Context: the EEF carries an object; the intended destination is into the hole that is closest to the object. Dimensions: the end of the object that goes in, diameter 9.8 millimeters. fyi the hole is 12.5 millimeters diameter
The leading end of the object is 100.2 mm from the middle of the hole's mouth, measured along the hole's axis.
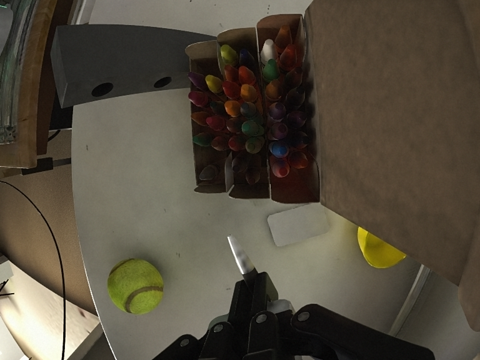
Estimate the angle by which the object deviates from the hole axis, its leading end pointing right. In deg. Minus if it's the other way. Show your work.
Leading end at (229, 235)
50 mm back along its center line: (264, 299)
If it were straight, that would be at (264, 298)
The difference has a component of 0.1 px left
At about 1.55 px/mm, that's 0.1 / 1.55 = 0.1 mm
Its tail end leans asin(0.1 / 50) = 0° that way
=> 0
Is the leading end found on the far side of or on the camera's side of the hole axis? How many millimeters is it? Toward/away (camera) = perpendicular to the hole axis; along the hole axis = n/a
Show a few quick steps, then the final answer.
Leading end at (229, 235), hole at (163, 82)
Gap along the axis ≈ 100.2 mm
Pushed straight in, it lands at (155, 78)
Its miss has a component of 6.8 px towards the camera
Scale that way ≈ 0.69 px/mm
Offset = 6.8 / 0.69 = 9.9 mm
=> Camera's side, 9.9 mm
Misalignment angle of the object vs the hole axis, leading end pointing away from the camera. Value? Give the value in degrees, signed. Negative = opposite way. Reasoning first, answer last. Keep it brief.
If it were straight, the object would be seen about 107° from end-on
It's seen about 107° from end-on
Its tail end leans 107 - 107 = 0°
=> 0
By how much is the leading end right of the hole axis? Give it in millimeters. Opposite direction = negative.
-3.1
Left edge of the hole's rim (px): (153, 86)
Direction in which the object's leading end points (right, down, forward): [-0.43, -0.90, -0.10]
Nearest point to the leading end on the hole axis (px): (232, 228)
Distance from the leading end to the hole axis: 10.4 mm
